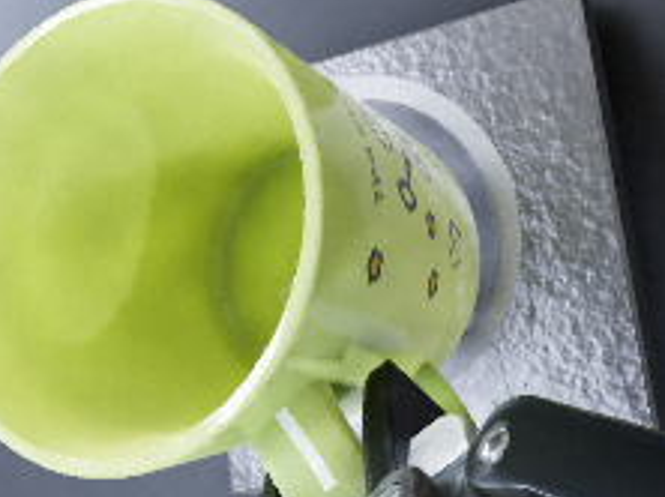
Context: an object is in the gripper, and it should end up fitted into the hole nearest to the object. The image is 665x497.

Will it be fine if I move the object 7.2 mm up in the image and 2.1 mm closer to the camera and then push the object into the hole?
No. Swing the object's back end 6.3 deg down in the image and 2.5 deg farther from the camera, pivoting on its leading end. Then make that move, and guide it straight in.
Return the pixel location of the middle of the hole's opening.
(360, 240)
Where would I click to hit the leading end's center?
(342, 265)
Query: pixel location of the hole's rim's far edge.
(242, 244)
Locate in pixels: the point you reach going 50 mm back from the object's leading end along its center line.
(246, 247)
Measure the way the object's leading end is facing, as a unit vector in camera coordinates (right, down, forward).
[0.35, 0.14, 0.93]
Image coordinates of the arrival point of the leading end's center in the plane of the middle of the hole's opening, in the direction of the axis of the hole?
(354, 264)
